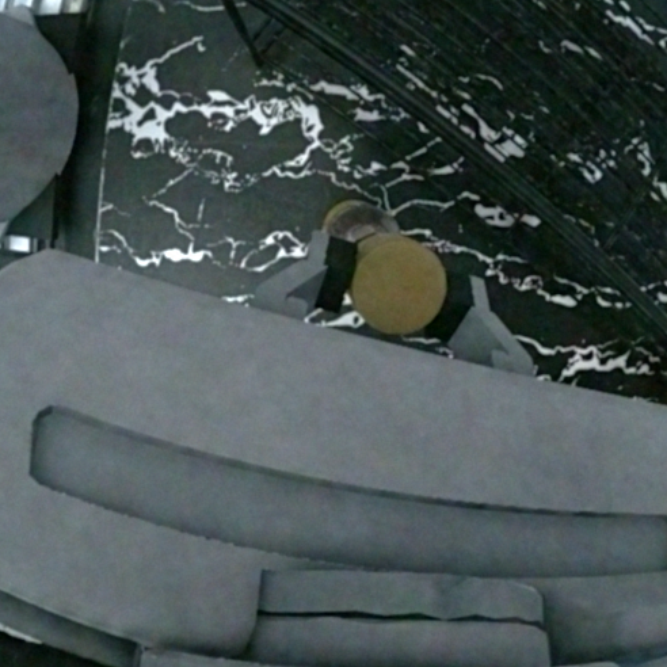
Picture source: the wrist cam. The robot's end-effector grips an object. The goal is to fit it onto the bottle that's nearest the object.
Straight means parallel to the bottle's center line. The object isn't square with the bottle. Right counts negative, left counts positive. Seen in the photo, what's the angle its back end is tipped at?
-3°
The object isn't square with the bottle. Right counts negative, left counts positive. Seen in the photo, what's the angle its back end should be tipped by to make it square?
3°
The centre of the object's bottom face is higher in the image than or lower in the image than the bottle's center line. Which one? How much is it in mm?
lower, 2.3 mm
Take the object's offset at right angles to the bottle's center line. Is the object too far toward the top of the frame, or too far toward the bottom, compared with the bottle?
Too far toward the bottom
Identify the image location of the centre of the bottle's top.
(373,258)
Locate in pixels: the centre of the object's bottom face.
(385,275)
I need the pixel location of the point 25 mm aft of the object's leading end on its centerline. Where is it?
(399,287)
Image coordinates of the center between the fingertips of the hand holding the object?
(393,267)
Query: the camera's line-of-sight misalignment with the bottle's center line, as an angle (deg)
9°
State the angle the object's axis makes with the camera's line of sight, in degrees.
13°
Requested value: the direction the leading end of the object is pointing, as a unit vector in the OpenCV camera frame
[-0.17, -0.15, 0.97]
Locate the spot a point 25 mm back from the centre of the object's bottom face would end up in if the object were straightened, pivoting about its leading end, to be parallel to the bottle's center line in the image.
(395,289)
